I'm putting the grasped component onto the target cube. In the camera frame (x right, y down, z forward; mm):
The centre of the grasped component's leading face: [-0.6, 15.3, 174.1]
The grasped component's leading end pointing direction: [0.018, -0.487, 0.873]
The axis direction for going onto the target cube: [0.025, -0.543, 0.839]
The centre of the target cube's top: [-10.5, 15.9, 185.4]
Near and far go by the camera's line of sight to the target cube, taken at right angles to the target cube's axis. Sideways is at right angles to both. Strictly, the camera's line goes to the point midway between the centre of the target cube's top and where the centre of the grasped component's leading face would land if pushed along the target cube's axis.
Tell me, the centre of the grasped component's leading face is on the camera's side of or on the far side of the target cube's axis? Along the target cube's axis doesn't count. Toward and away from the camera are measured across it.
Camera's side
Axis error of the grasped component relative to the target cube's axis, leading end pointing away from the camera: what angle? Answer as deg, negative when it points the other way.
4
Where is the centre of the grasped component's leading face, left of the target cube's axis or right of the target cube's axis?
Right
